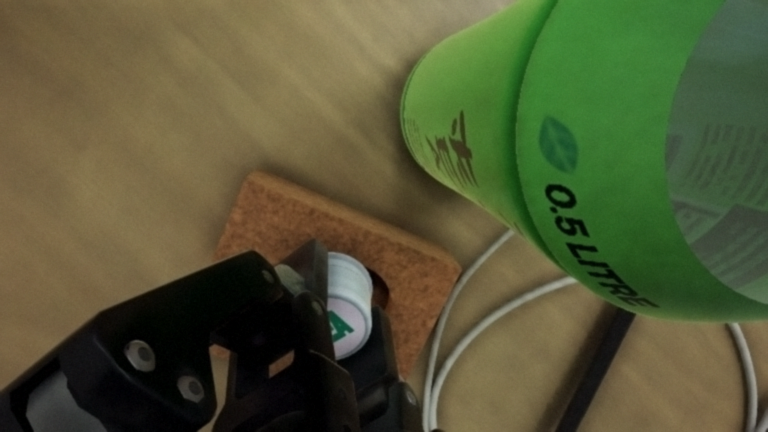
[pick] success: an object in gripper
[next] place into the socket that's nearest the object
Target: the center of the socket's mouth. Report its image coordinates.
(346, 306)
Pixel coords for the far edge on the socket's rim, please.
(346, 348)
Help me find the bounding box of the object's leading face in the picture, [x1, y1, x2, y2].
[286, 252, 372, 323]
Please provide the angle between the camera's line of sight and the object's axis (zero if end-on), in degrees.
34
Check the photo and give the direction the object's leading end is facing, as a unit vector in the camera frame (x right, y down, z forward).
[-0.08, -0.43, 0.90]
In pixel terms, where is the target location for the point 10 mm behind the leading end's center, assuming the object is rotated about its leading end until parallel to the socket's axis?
(329, 299)
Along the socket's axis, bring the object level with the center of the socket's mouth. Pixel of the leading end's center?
(330, 275)
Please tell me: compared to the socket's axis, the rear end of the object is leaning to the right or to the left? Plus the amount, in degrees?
0 degrees
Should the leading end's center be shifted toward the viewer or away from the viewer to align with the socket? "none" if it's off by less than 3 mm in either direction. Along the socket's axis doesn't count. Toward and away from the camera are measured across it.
away
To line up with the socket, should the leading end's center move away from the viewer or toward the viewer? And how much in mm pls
14.0 mm away
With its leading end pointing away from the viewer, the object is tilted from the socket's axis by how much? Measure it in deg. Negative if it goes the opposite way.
-13
